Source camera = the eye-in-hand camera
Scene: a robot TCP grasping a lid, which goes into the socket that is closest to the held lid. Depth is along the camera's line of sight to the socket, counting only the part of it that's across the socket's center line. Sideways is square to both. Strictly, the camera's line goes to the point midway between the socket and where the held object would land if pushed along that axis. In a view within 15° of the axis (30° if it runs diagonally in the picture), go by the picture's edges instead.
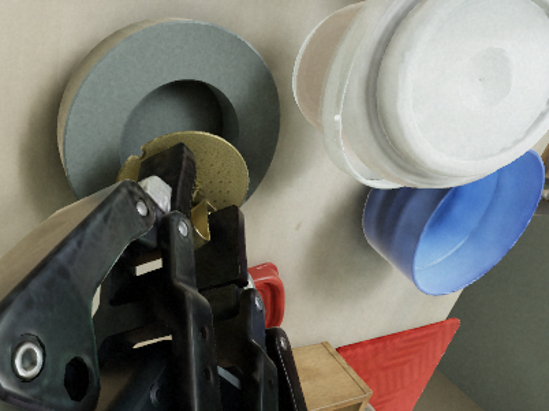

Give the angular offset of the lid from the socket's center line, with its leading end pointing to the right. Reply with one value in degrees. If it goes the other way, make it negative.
14
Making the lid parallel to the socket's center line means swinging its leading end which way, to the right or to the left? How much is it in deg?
left, 14°
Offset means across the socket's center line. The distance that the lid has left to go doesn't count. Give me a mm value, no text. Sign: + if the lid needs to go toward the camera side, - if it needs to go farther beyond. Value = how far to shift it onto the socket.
5
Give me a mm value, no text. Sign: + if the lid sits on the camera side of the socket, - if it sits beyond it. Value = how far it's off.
-5
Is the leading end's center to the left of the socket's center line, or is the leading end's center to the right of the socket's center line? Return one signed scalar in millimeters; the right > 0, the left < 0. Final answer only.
-14
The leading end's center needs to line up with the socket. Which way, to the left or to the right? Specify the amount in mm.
right, 14 mm
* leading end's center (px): x=181, y=190
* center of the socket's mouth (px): x=181, y=145
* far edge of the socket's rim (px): x=217, y=182
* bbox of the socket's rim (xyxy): [119, 80, 239, 203]
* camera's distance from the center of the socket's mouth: 17.9 cm
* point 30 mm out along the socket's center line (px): x=210, y=170
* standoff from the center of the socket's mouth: 18 mm
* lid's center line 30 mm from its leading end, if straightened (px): x=212, y=225
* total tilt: 14°
